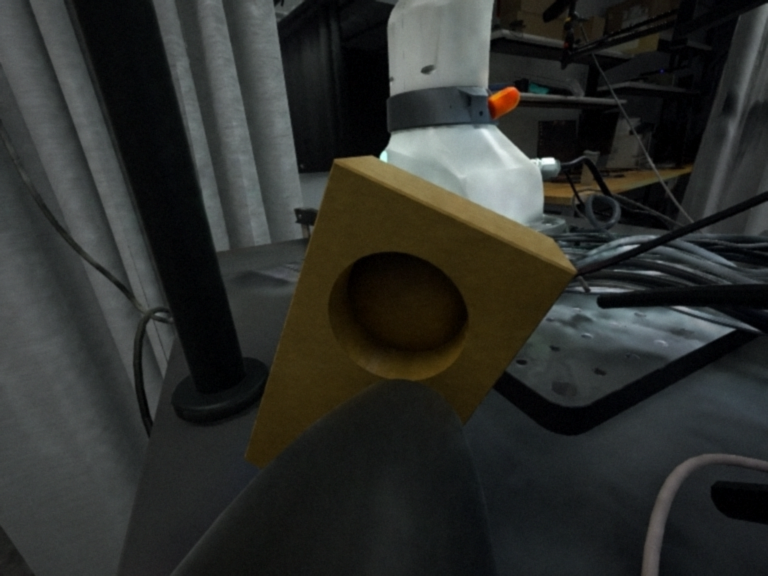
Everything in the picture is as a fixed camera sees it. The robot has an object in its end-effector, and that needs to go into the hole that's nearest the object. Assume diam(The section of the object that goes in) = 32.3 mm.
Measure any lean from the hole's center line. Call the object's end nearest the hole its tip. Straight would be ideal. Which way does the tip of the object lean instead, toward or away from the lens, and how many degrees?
Away from the lens, 5°
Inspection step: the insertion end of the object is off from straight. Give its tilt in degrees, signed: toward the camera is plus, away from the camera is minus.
-5°
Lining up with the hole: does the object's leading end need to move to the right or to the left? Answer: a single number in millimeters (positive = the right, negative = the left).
-11.0
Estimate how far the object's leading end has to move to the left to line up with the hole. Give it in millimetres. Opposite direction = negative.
+11.0
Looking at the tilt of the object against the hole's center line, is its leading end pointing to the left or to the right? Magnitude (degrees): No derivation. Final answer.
3° right
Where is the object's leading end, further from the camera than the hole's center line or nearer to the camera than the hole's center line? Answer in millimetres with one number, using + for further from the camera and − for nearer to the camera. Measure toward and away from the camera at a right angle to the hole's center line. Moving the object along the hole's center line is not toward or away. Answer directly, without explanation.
+15.3
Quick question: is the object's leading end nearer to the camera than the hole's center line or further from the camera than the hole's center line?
further
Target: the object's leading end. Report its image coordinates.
(407, 425)
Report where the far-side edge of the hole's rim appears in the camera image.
(377, 375)
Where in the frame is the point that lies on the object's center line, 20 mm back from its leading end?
(380, 501)
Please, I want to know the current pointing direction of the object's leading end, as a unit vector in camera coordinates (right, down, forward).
[0.29, -0.27, 0.92]
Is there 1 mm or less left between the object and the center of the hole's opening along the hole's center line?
no
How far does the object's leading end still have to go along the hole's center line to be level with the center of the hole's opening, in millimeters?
15.1 mm
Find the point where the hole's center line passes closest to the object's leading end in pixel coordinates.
(378, 354)
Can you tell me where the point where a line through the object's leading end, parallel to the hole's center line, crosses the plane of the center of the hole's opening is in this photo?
(418, 383)
